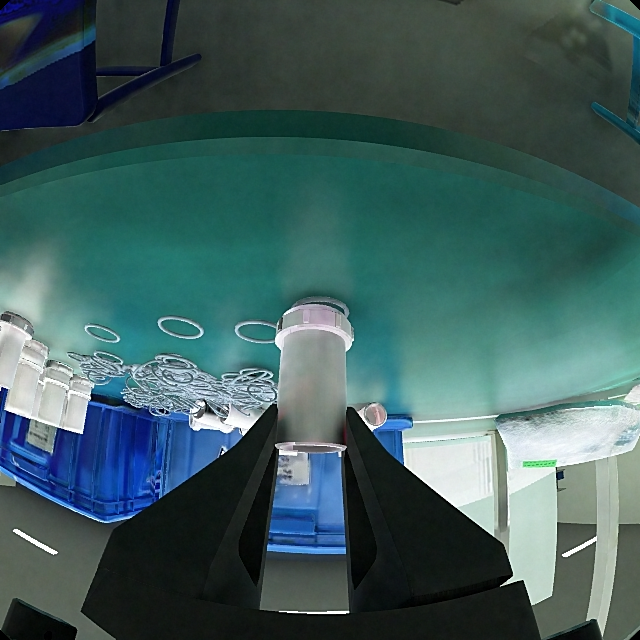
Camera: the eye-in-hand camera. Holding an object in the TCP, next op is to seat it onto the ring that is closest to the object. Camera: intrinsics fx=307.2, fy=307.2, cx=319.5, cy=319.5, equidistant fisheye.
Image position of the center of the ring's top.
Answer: (319, 314)
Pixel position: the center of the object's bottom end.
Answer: (314, 321)
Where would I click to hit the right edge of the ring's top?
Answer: (349, 315)
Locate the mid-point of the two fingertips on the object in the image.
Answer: (311, 417)
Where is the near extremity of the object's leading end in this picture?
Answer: (314, 302)
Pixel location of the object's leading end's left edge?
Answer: (281, 320)
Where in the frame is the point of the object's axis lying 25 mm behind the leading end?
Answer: (312, 380)
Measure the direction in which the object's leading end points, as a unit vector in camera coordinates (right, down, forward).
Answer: [0.02, -0.85, 0.52]
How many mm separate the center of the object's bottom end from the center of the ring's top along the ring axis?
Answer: 3 mm
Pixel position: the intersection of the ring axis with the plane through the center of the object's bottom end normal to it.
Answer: (319, 321)
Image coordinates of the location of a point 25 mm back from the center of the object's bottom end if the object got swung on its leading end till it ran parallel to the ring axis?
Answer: (312, 381)
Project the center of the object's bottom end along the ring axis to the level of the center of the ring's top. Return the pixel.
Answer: (314, 314)
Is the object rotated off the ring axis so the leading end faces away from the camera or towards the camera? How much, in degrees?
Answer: 4 degrees away
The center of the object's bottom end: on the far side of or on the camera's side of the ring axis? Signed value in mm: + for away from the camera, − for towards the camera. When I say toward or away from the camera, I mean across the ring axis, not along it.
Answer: 0
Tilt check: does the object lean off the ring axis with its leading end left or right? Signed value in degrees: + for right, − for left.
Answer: 0
